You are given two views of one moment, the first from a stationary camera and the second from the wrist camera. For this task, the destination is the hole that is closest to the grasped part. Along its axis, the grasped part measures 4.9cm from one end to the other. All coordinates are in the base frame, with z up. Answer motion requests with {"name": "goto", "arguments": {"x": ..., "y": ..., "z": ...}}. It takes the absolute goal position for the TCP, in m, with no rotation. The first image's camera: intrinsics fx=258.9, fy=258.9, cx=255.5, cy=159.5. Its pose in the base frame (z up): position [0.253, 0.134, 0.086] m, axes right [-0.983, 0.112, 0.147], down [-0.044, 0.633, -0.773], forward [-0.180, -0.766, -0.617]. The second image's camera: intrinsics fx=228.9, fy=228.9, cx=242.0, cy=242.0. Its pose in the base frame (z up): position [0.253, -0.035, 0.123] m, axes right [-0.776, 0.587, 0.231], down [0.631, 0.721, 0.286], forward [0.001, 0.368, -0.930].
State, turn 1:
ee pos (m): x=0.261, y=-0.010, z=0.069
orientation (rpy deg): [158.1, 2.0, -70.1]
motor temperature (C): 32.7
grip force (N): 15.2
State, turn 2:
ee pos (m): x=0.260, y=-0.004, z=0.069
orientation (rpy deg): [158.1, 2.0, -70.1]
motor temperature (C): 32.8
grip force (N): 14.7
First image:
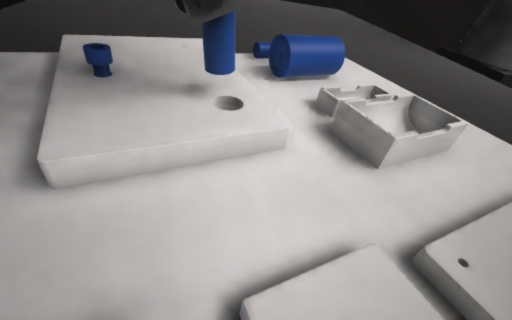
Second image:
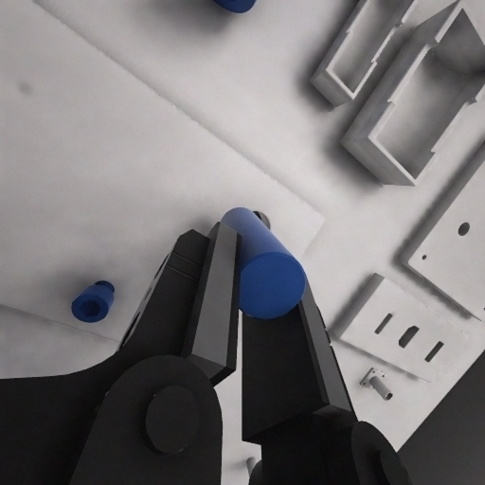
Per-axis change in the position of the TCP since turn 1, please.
x=-0.001, y=0.006, z=0.000
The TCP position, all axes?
x=0.260, y=-0.004, z=0.069
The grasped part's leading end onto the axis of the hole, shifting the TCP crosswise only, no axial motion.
{"name": "goto", "arguments": {"x": 0.255, "y": 0.006, "z": 0.069}}
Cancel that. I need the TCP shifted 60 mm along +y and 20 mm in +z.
{"name": "goto", "arguments": {"x": 0.260, "y": 0.056, "z": 0.089}}
